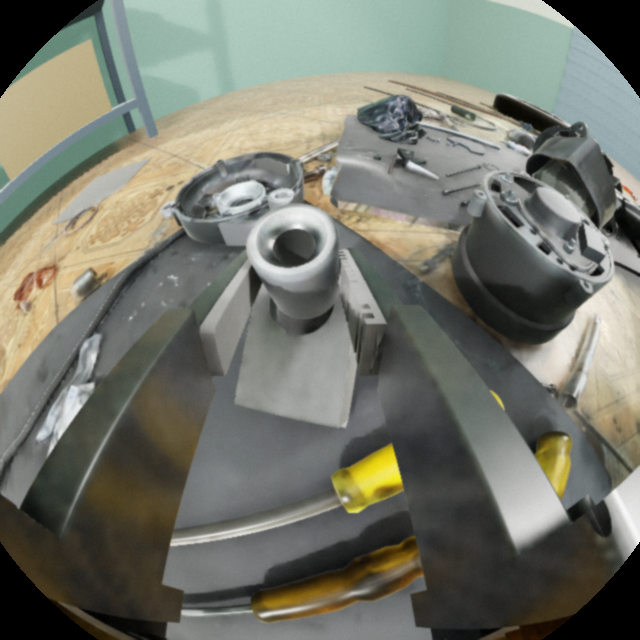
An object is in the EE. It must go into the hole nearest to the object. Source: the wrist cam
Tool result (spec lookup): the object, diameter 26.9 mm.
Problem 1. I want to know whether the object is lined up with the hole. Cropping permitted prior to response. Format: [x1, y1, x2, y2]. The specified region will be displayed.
[220, 190, 380, 350]
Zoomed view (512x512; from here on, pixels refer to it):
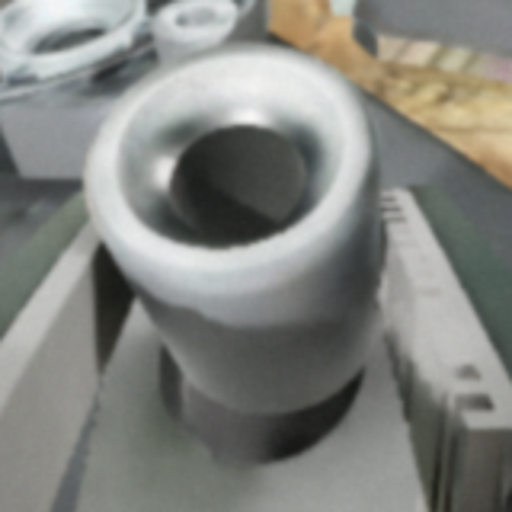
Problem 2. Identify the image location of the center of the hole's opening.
(258, 357)
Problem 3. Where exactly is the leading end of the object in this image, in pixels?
(272, 310)
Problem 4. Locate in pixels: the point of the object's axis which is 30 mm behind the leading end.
(235, 176)
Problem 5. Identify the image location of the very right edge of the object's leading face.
(381, 308)
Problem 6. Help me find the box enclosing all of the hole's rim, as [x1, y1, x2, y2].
[159, 258, 366, 464]
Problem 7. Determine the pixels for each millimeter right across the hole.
7.2
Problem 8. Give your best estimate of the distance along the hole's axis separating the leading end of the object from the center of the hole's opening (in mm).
9.0 mm
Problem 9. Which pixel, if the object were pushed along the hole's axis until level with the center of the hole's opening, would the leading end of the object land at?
(291, 334)
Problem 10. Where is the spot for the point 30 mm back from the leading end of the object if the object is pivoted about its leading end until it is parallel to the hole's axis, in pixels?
(183, 196)
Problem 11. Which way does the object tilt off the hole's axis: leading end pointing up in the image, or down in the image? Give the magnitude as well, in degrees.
down, 3°
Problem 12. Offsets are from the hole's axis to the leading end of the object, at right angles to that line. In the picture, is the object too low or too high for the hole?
It's too high in the picture.
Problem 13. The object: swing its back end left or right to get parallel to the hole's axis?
left
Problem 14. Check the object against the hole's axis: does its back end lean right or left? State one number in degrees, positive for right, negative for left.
+10
